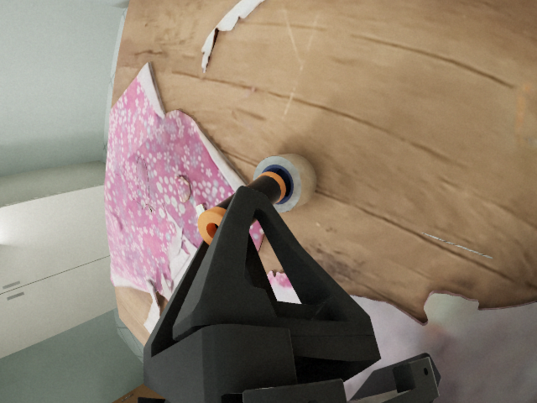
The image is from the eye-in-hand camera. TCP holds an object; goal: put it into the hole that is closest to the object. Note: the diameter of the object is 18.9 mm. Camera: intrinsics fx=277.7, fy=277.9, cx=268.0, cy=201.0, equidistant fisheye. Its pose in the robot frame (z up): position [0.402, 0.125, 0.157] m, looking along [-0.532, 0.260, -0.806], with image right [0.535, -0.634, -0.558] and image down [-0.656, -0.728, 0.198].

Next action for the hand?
Tilt the object's tail end 11.7° up in the image and 4.2° away from the camera, pivoting on its leading end. Move the object 2 mm towards the camera. Then push it straight in.
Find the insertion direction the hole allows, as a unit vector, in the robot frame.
[0.00, 0.00, -1.00]
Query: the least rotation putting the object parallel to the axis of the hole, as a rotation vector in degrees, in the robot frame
[-12, 2, 0]
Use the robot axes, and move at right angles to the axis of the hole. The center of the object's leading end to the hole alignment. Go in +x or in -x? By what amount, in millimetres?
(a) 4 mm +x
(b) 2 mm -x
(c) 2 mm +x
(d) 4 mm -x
c
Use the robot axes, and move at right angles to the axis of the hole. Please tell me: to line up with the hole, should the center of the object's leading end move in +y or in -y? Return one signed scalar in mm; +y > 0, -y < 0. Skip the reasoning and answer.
0
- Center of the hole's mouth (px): (275, 184)
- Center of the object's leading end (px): (271, 186)
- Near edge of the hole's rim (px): (290, 180)
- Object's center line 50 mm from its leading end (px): (223, 224)
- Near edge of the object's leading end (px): (285, 182)
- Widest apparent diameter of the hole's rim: 35 px
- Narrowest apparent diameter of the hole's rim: 29 px
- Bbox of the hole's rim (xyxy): [261, 167, 291, 201]
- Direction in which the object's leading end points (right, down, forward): [0.43, -0.37, 0.82]
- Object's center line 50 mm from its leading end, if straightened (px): (209, 204)
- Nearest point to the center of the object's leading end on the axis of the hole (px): (273, 185)
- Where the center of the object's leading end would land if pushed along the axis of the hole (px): (274, 186)
